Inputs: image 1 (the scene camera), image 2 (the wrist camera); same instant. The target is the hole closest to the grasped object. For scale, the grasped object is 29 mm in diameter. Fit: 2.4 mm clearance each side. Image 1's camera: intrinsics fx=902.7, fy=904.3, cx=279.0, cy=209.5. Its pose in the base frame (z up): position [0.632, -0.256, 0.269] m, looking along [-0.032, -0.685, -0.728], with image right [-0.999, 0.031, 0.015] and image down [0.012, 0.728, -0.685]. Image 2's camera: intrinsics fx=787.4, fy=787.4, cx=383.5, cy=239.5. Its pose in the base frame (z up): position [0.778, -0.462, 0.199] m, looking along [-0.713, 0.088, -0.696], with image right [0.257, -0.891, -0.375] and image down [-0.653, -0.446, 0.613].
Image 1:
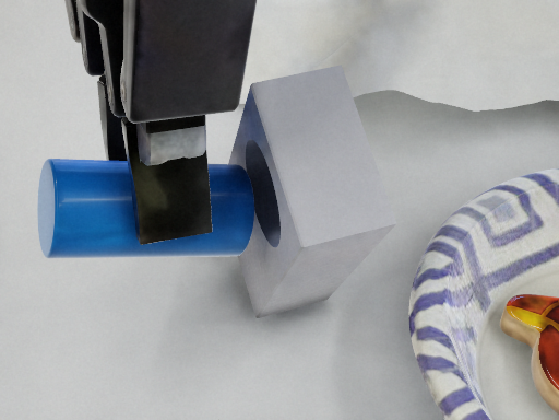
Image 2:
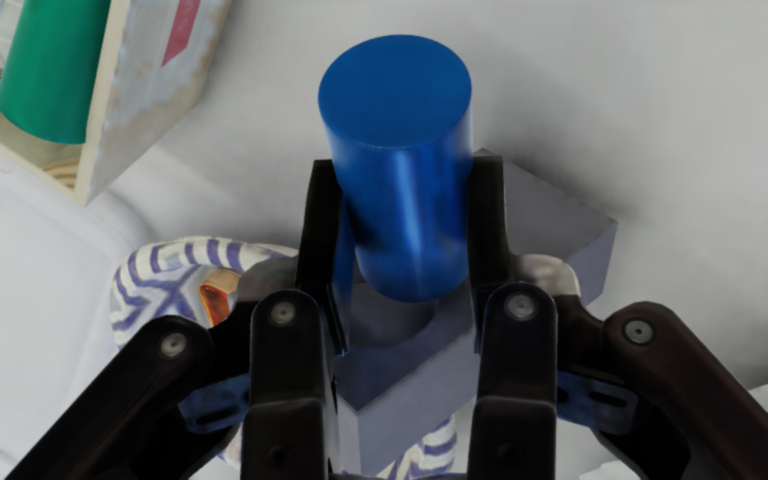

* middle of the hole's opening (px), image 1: (262, 193)
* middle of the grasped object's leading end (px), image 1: (237, 210)
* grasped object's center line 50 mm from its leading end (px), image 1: (80, 208)
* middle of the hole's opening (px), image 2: (370, 296)
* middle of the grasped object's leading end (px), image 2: (415, 253)
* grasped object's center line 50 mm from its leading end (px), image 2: (398, 122)
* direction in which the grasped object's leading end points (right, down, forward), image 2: [0.10, 0.53, 0.84]
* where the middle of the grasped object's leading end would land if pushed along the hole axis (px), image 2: (415, 270)
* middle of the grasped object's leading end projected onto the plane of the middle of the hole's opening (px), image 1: (255, 206)
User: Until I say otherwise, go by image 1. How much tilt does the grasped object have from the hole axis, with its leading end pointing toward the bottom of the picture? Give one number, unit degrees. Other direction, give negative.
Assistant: +13
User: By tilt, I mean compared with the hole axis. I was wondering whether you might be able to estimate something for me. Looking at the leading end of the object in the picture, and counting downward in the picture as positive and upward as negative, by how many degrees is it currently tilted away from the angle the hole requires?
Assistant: +13°
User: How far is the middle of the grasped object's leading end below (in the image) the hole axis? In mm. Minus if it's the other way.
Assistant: +3.3
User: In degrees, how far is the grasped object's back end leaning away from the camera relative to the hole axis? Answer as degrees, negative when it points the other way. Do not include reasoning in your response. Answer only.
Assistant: -12
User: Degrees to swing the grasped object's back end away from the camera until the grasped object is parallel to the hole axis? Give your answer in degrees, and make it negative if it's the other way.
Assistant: +12
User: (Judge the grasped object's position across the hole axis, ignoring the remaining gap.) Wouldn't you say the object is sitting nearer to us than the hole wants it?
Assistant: No
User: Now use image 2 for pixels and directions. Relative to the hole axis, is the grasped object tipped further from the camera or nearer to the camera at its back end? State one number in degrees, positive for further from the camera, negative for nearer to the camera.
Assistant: -17
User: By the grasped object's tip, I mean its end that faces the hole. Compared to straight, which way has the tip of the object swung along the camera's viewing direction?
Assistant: Away from the camera
